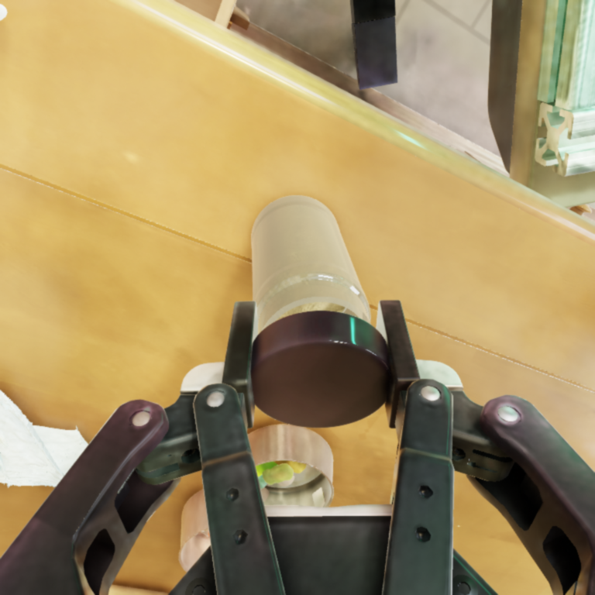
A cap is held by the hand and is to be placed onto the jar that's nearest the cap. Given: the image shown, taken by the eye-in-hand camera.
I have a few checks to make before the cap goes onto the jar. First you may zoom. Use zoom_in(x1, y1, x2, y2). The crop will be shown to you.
zoom_in(190, 230, 400, 440)
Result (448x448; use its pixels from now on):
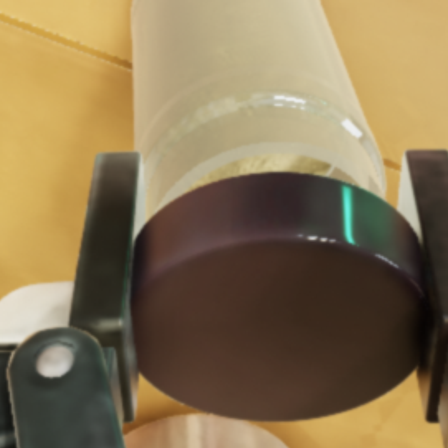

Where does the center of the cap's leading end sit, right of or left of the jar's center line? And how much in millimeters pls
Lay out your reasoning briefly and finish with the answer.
Leading end at (275, 274), jar at (270, 246)
Gap along the axis ≈ 6.9 mm
Pushed straight on, it lands at (269, 246)
Its miss has a component of 0.9 px left
Scale that way ≈ 6.45 px/mm
Offset = 0.9 / 6.45 = 0.1 mm
Answer: 0.1 mm left

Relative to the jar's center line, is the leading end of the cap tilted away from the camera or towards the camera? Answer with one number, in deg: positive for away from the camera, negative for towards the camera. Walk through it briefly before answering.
If it were straight, the cap would be seen about 40° from end-on
It's seen about 51° from end-on
Its rear end leans 51 - 40 = 11° away from the camera, so its leading end points towards the camera
Answer: -11

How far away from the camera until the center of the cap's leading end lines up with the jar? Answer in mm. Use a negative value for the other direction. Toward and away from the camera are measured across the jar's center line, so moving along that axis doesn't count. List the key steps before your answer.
Leading end at (275, 274), jar at (270, 246)
Gap along the axis ≈ 6.9 mm
Pushed straight on, it lands at (269, 246)
Its miss has a component of 0.8 px towards the camera
Scale that way ≈ 5.07 px/mm
Offset = 0.8 / 5.07 = 0.2 mm
Answer: 0.2
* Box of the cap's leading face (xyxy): [127, 170, 423, 359]
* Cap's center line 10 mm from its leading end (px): (277, 329)
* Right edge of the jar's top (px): (393, 222)
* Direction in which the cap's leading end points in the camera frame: [0.00, -0.69, 0.72]
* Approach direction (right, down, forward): [-0.09, -0.53, 0.84]
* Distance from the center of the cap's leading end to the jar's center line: 0.2 mm
